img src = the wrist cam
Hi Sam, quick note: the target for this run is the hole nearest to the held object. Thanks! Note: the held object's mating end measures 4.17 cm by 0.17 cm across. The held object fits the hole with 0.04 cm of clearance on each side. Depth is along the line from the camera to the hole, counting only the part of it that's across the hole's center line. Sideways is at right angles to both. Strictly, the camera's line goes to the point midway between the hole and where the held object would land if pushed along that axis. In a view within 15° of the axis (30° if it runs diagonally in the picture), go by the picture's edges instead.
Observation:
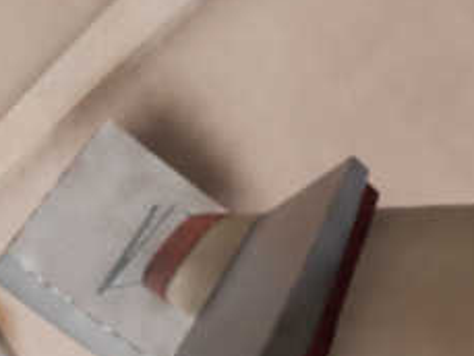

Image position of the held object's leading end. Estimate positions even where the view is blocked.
x=141, y=243

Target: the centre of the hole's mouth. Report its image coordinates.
x=129, y=248

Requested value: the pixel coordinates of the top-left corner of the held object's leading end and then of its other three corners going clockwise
x=175, y=199, x=178, y=201, x=107, y=288, x=104, y=286

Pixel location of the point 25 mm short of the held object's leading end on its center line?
x=155, y=248

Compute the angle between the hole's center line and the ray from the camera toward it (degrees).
23

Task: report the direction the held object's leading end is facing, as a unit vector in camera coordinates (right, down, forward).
[-0.25, 0.20, 0.95]

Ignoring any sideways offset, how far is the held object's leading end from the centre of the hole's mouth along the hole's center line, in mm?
8 mm

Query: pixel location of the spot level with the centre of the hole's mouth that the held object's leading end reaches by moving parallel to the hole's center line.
x=133, y=248

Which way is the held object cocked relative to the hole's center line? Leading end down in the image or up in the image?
Up

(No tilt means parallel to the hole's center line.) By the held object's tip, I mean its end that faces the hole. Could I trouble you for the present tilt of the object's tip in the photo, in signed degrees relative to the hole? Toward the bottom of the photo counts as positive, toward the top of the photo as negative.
-8°

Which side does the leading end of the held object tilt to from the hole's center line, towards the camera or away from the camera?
Away

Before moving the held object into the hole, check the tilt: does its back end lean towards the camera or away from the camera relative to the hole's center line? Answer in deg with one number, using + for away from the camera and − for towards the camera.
-16

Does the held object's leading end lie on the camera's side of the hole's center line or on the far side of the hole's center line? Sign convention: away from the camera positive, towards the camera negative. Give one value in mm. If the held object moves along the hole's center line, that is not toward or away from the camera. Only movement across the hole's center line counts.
2

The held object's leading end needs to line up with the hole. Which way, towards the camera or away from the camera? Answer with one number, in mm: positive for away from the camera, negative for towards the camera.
-2

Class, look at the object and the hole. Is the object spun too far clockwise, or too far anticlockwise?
clockwise

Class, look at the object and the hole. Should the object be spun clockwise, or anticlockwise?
anticlockwise
